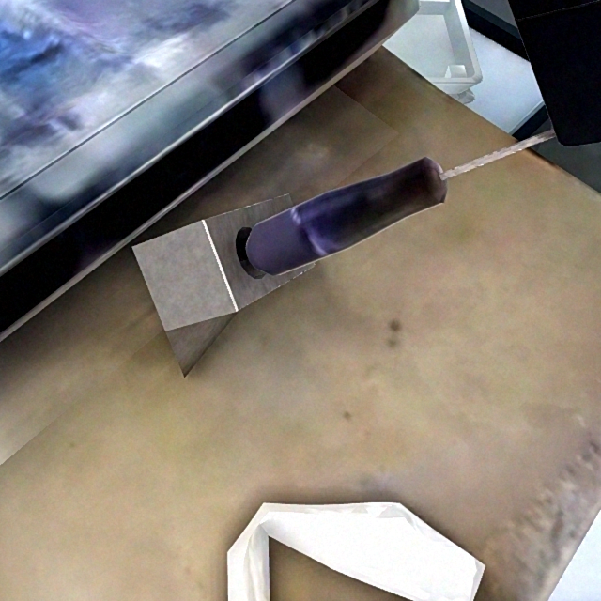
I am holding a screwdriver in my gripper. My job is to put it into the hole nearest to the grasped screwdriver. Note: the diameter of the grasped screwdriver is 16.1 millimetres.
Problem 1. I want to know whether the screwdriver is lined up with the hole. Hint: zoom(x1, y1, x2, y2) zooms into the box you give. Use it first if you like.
zoom(160, 50, 440, 330)
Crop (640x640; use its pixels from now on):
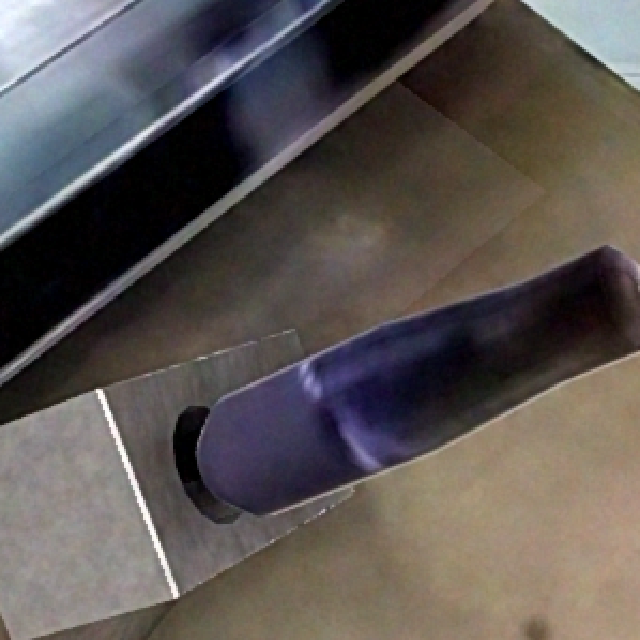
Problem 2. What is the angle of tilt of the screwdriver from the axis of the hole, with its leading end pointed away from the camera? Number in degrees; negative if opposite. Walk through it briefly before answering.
If it were straight, the screwdriver would be seen about 58° from end-on
It's seen about 56° from end-on
Its tail end leans 58 - 56 = 2° nearer to the camera, so its leading end points further from the camera
So: 2
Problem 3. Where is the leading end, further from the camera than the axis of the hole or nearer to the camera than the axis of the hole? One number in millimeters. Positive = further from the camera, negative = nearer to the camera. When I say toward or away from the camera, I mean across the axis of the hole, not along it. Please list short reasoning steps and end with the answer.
Leading end at (220, 467), hole at (211, 464)
Gap along the axis ≈ 6.6 mm
Pushed straight in, it lands at (179, 481)
Its miss has a component of 35.5 px nearer to the camera
Scale that way ≈ 4.19 px/mm
Offset = 35.5 / 4.19 = 8.5 mm
So: -8.5
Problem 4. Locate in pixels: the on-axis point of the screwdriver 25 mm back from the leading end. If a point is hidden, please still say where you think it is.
(384, 400)
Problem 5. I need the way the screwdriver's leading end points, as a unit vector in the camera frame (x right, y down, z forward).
[-0.80, 0.27, 0.53]
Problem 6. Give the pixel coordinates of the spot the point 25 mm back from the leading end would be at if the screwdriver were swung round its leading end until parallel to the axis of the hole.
(392, 411)
